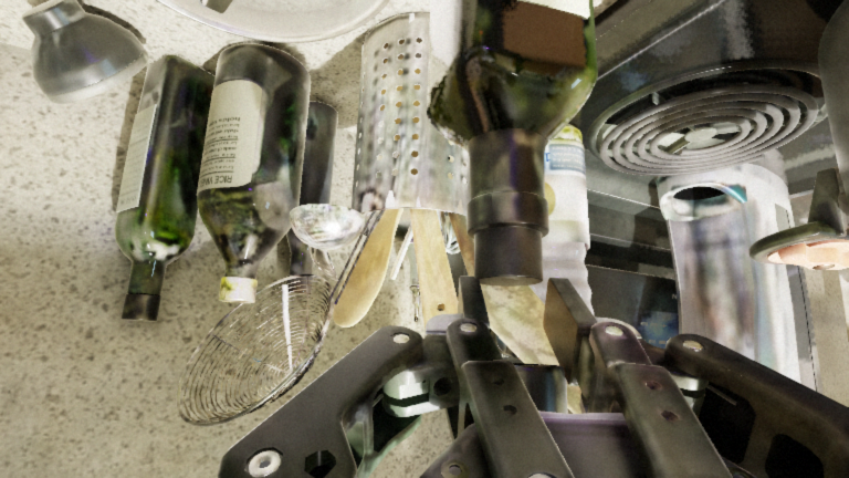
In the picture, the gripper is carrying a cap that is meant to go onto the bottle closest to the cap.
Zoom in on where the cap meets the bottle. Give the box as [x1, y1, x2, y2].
[420, 230, 600, 410]
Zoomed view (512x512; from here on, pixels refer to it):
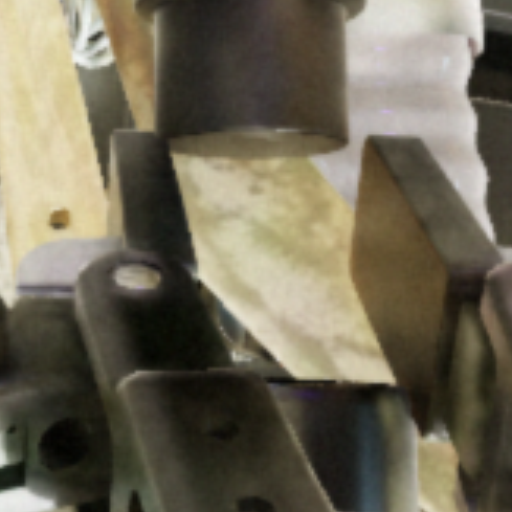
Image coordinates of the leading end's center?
(281, 380)
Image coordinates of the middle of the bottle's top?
(251, 146)
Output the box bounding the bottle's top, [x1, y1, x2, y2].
[155, 130, 349, 160]
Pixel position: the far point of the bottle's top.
(252, 160)
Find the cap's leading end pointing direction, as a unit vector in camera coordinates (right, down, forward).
[0.03, -0.97, 0.24]
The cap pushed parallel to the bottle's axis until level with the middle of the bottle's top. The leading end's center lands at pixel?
(275, 140)
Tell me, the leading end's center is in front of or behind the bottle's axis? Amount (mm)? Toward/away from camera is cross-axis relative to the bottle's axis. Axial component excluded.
Hard to tell from this view: probably between 8.0 mm in front and 4.0 mm behind. I'd look again from closer, or from another side.
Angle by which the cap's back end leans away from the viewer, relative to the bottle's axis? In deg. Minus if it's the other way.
0.4
